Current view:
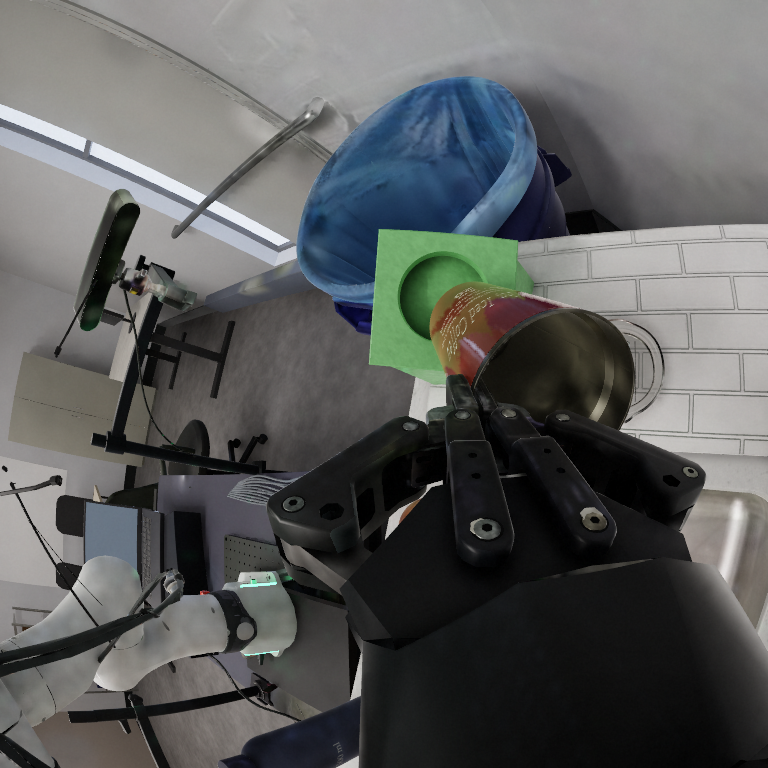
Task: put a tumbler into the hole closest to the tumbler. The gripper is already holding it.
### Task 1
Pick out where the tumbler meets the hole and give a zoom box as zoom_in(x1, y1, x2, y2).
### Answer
zoom_in(350, 190, 610, 450)
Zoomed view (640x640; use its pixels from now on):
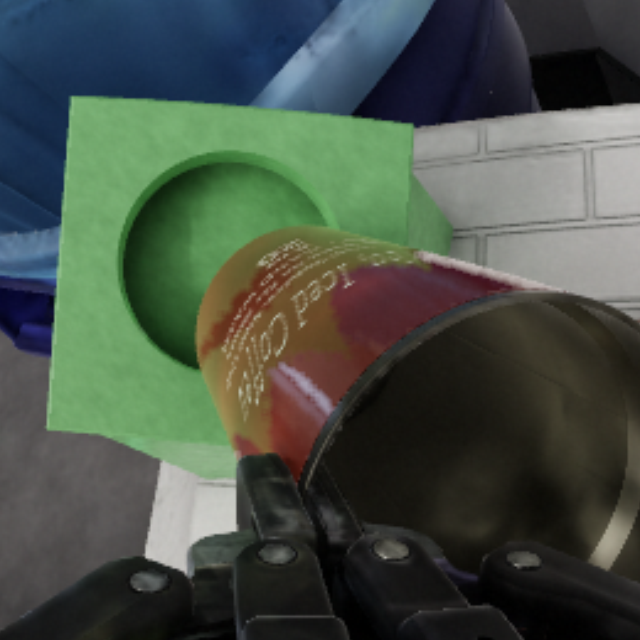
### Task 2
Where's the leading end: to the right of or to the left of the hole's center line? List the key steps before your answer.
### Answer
Leading end at (301, 332), hole at (231, 263)
Gap along the axis ≈ 15.7 mm
Pushed straight in, it lands at (297, 333)
Its miss has a component of 66.0 px to the right
Scale that way ≈ 3.0 px/mm
Offset = 66.0 / 3.0 = 22.0 mm
=> Right
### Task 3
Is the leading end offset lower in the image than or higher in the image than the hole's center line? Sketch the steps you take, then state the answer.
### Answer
Leading end at (301, 332), hole at (231, 263)
Gap along the axis ≈ 15.7 mm
Pushed straight in, it lands at (297, 333)
Its miss has a component of 68.1 px toward the bottom of the picture
Scale that way ≈ 3.01 px/mm
Offset = 68.1 / 3.01 = 22.6 mm
=> Lower
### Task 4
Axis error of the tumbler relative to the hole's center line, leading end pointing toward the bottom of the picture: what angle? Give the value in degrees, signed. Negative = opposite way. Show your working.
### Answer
Leading end at (301, 332)
50 mm back along its center line: (354, 379)
If it were straight, that would be at (320, 332)
The difference has a component of 45.7 px toward the bottom of the picture
At about 3.79 px/mm, that's 45.7 / 3.79 = 12.1 mm
Its back end leans asin(12.1 / 50) = 14° that way, so its leading end points toward the top of the picture
=> -14
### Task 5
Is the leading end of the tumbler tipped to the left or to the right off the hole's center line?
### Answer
Left
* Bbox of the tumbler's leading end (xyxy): [195, 225, 402, 434]
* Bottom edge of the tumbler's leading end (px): (292, 435)
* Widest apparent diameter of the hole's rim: 230 px
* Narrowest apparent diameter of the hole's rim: 225 px
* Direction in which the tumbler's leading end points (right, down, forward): [-0.07, -0.39, 0.92]
